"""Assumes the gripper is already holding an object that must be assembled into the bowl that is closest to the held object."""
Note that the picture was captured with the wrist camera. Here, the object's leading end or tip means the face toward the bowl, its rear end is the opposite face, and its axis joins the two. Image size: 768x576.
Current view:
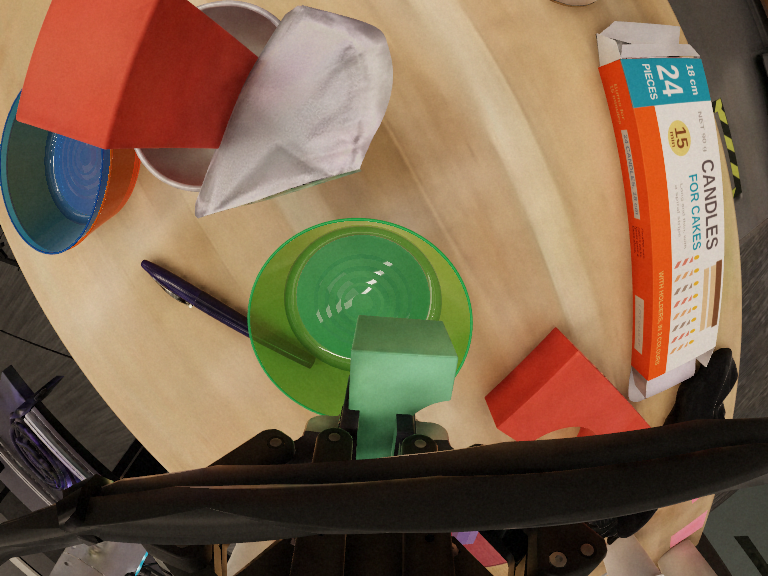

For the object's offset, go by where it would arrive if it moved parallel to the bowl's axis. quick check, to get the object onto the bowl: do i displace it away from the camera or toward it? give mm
toward the camera, 16.7 mm
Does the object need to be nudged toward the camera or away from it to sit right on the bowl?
Toward it
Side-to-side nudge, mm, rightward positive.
-18.3 mm
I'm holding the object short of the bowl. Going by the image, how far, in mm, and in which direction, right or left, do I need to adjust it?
18.3 mm, left
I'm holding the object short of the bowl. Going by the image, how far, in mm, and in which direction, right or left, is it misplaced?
18.3 mm, right
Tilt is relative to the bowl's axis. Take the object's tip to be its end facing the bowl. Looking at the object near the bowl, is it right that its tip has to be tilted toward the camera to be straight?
Yes
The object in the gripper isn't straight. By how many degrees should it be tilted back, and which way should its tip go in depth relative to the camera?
4°, tip toward the camera
